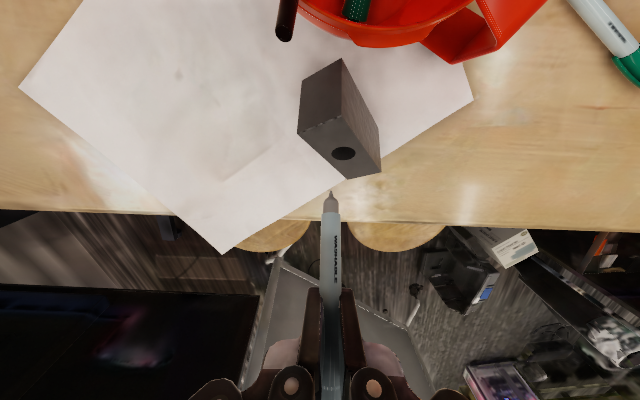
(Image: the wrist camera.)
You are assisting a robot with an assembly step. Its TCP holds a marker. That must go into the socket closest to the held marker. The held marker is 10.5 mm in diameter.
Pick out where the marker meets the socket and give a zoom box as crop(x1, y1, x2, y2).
crop(250, 110, 440, 300)
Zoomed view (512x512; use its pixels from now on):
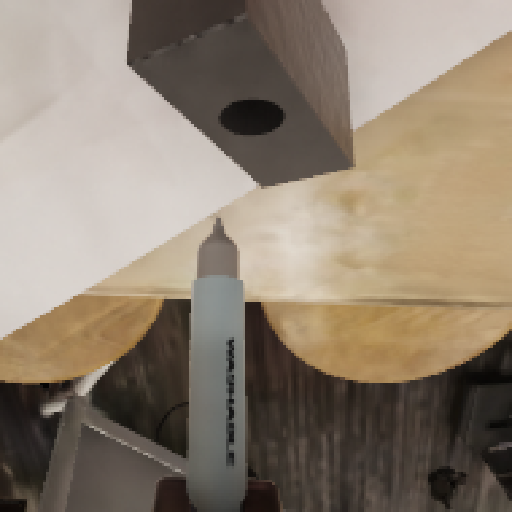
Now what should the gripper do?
Tilt the marker's rear end 3° away from the camera, pivoting on its leading end. Shift the marker 7.2 mm right and 6.7 mm away from the camera. Then push it straight in.
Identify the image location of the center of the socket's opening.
(251, 118)
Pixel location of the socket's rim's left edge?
(219, 118)
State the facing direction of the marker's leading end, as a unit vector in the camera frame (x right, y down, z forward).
[0.03, -0.92, 0.39]
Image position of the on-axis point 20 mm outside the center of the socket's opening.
(251, 193)
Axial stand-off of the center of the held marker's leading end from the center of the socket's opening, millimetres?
28.8 mm
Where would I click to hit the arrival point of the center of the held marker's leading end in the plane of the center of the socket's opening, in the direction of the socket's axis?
(220, 102)
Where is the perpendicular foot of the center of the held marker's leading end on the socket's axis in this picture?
(251, 229)
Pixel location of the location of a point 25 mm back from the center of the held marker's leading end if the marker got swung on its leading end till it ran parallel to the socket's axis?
(215, 335)
